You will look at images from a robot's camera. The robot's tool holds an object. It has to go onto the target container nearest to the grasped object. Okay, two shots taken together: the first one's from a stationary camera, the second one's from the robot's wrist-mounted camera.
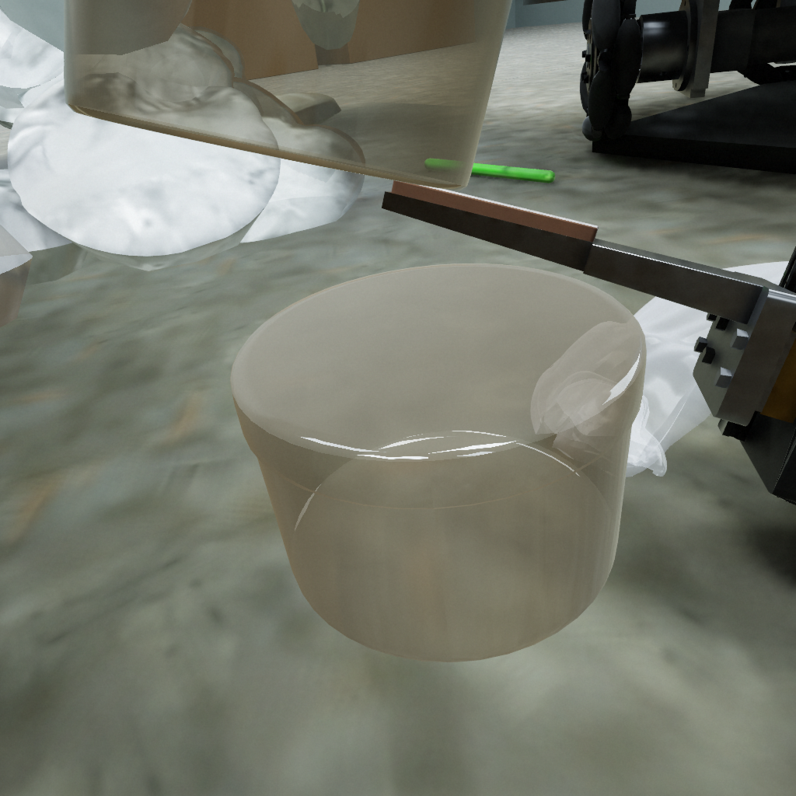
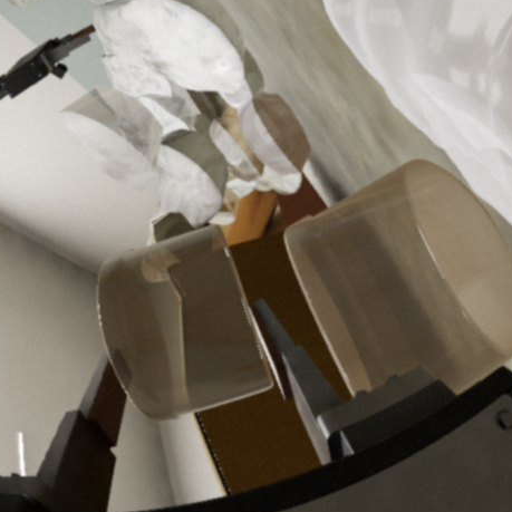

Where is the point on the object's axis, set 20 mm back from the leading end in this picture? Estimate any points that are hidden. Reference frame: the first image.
[291, 60]
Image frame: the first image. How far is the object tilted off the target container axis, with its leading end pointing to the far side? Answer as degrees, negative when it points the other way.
-9.5
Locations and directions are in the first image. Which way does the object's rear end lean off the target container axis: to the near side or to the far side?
far side
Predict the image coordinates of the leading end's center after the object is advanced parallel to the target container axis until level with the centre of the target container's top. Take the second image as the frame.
[313, 269]
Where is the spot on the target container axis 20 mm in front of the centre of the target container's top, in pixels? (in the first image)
[423, 250]
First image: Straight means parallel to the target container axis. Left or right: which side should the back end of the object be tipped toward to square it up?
Left
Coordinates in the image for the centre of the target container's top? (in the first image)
[430, 333]
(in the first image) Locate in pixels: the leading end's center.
[280, 153]
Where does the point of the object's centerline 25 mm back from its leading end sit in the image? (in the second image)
[201, 319]
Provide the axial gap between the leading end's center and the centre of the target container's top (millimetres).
39.1 mm
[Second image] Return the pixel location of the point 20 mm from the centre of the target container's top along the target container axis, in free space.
[296, 351]
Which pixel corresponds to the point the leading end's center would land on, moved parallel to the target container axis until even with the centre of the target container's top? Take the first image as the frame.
[310, 305]
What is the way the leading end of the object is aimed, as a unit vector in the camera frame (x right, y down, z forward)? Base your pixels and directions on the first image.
[-0.19, 0.92, 0.34]
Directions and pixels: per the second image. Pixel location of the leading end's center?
[247, 304]
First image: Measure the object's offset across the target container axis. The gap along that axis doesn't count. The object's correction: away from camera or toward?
Toward the camera.
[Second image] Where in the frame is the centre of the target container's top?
[338, 330]
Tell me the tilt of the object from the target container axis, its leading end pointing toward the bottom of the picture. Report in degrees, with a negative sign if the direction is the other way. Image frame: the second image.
7.2
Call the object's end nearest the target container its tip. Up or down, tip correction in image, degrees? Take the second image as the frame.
Up 7.2°
